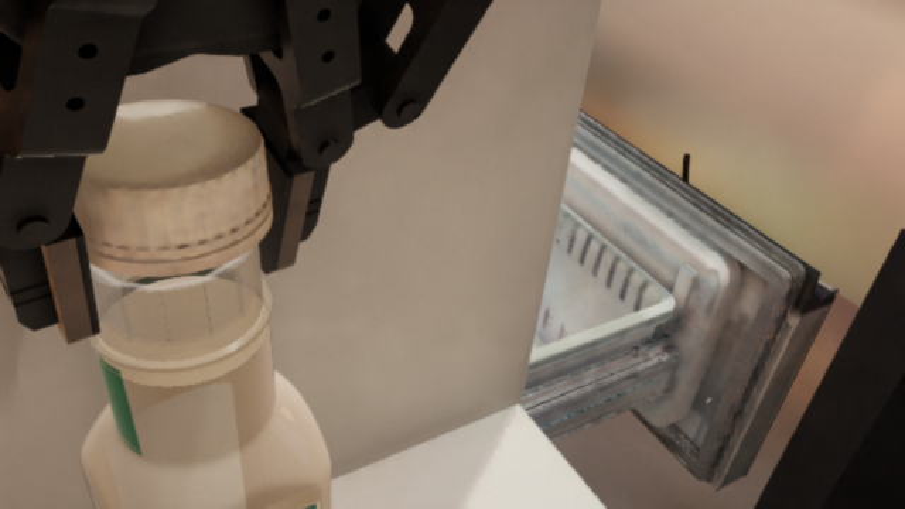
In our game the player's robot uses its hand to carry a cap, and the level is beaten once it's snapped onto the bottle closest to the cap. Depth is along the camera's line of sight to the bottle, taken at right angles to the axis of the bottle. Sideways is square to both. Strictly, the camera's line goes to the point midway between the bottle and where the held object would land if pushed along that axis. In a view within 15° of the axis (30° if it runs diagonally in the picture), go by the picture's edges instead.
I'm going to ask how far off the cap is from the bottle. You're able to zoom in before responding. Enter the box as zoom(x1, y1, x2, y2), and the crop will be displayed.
zoom(50, 60, 400, 410)
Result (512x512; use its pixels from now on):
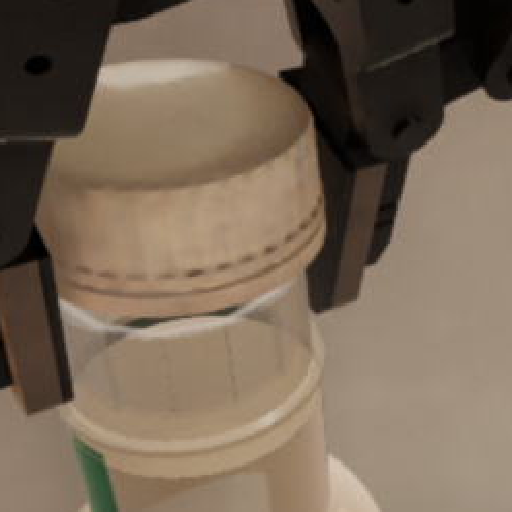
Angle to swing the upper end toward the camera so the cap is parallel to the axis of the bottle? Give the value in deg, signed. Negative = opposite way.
1
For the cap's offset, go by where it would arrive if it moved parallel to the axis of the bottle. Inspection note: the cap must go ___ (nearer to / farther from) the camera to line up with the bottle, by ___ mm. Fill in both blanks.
Farther from, 4.9 mm
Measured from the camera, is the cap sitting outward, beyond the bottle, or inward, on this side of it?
Inward
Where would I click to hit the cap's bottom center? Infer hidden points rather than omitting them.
(181, 233)
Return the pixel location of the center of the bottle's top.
(174, 262)
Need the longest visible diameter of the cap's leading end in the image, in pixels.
300 px
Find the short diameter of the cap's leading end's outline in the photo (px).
149 px
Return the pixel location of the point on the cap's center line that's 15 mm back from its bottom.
(165, 142)
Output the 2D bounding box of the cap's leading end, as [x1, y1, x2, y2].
[26, 165, 325, 318]
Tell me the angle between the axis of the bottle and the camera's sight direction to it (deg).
55 degrees
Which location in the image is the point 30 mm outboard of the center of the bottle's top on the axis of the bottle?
(144, 84)
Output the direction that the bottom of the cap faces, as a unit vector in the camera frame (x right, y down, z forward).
[-0.07, 0.81, 0.58]
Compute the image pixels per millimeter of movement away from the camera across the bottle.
3.7
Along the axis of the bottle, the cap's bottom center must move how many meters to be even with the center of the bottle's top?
0.0082 m
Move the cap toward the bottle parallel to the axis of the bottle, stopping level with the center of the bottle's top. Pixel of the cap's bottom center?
(188, 279)
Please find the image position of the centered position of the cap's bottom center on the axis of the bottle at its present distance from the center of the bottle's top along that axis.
(167, 217)
